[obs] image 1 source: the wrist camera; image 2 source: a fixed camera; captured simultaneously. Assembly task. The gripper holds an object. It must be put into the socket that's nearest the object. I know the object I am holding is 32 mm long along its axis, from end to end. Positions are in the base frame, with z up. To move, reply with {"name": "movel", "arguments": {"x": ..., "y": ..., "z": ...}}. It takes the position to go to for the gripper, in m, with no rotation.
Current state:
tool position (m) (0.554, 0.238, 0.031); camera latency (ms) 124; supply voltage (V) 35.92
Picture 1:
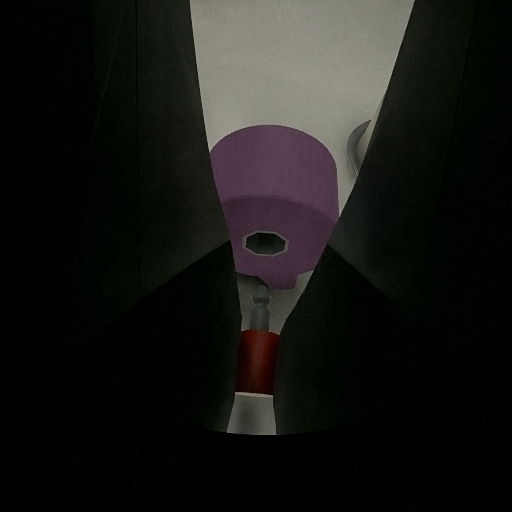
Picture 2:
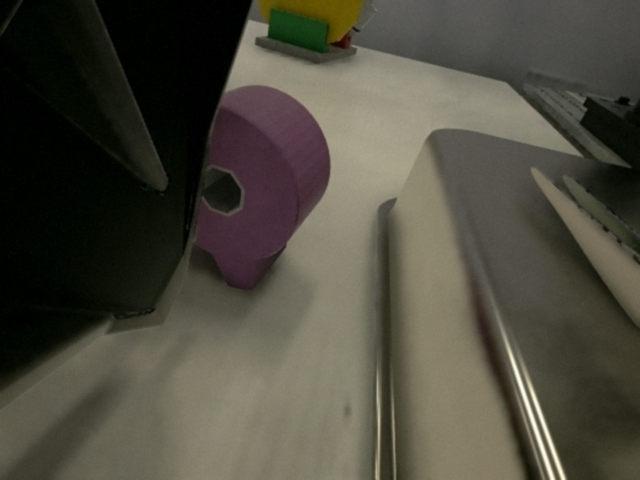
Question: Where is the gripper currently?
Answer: (0.554, 0.238, 0.031)
